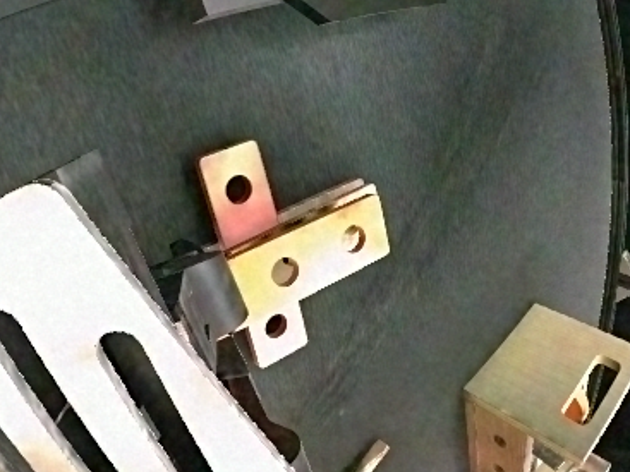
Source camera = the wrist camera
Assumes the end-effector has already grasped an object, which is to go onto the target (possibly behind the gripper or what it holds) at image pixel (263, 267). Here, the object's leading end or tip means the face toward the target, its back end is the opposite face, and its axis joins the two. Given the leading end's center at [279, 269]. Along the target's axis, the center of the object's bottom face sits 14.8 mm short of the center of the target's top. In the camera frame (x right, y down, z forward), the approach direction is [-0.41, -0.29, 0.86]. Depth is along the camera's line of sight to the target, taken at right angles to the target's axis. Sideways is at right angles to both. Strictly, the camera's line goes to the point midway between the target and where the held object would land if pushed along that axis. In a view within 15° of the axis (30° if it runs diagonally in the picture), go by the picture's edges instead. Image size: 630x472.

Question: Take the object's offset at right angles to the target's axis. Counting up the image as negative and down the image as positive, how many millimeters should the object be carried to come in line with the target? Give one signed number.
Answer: +2.6 mm

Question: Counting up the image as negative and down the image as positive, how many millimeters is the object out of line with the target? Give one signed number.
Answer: -2.6 mm

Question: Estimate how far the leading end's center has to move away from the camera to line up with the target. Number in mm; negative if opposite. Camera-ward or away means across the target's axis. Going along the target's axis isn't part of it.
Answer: 2.6

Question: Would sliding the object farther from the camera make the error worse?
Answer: No

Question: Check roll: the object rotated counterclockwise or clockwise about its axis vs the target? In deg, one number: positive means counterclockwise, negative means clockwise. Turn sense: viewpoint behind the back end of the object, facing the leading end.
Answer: 0

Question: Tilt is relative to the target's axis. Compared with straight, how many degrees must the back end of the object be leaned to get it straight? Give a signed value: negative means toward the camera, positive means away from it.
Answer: +6°

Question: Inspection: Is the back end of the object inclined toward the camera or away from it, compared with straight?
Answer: The back end is inclined 6° toward the camera.
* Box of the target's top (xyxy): [98, 181, 384, 371]
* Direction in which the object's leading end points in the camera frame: [-0.32, -0.27, 0.91]
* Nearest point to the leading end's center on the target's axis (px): [280, 276]
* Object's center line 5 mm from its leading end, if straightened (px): [285, 272]
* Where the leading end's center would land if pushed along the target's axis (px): [261, 260]
